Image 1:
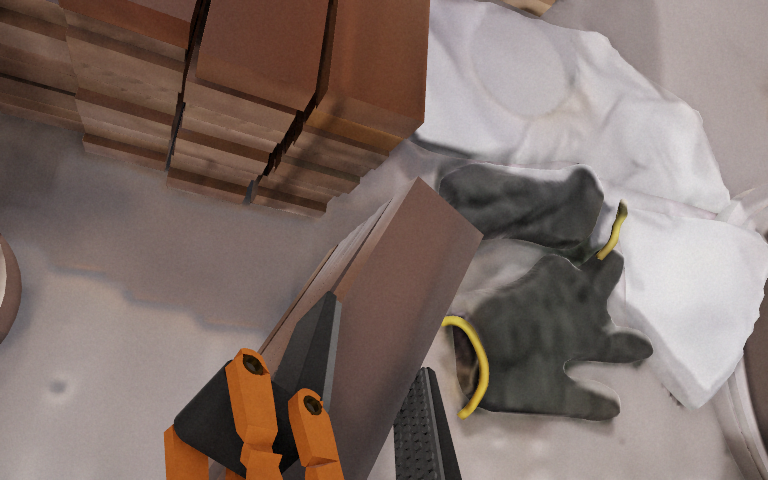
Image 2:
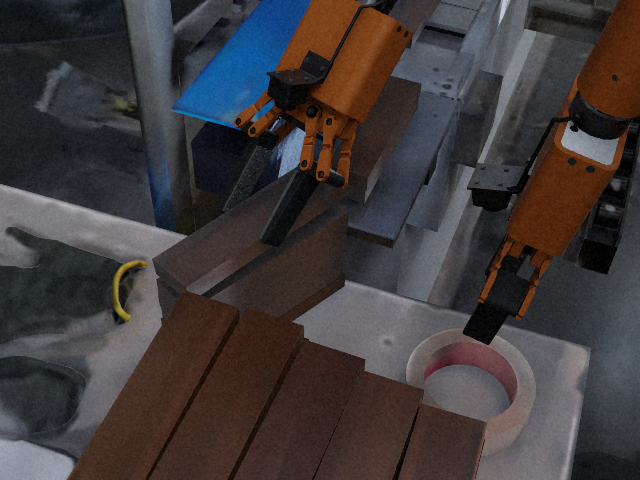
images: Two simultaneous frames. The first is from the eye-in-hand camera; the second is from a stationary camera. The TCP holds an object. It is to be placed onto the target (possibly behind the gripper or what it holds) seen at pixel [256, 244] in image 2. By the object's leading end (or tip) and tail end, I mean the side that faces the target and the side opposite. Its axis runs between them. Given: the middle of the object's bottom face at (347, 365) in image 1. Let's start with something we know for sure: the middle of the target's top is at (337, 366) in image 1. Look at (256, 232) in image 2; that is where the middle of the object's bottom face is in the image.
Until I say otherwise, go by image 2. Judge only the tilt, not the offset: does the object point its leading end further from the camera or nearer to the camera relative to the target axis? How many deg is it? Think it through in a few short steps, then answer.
Leading end at (256, 232)
10 mm back along its center line: (254, 223)
If it were straight, that would be at (255, 224)
The difference has a component of 0.3 px further from the camera
At about 0.84 px/mm, that's 0.3 / 0.84 = 0.4 mm
Its tail end leans asin(0.4 / 10) = 2° that way, so its leading end points nearer to the camera
Answer: nearer, 2°

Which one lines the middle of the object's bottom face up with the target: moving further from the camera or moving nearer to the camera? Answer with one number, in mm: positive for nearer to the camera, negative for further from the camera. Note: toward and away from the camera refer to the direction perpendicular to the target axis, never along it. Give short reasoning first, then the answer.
Image 2: leading end at (256, 232), target at (256, 244)
Image 1: leading end at (347, 365), target at (337, 366)
Let g be the gap along the axis, d the offset away from image 2's camera, and s the offset to the right in image 2
s ≈ 0.0 mm
In image 2 it looks 9.7 mm out along the axis: 0.69 g + 0.72 d = 9.7
In image 1 it looks -0.3 mm across the axis (down is positive): 0.96 d + 0.27 s = -0.3
Solving: g = 14.4 mm, d = -0.3 mm
Answer: -0.3

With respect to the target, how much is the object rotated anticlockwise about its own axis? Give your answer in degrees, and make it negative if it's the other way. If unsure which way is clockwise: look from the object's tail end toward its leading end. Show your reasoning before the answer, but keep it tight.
Across its leading end, its midline runs from (172, 288) to (331, 182)
Matched to the target, that would run from (171, 286) to (332, 183)
So it's rolled about 1° anticlockwise
Answer: 1
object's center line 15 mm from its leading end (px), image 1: (364, 364)
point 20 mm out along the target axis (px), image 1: (353, 365)
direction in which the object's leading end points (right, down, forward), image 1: [-0.49, 0.23, 0.84]
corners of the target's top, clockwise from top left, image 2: (155, 279), (315, 185), (349, 211), (188, 311)
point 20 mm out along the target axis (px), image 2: (255, 227)
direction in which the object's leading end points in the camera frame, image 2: [0.06, 0.71, 0.70]
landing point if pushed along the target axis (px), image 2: (256, 244)
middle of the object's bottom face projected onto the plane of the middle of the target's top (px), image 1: (336, 365)
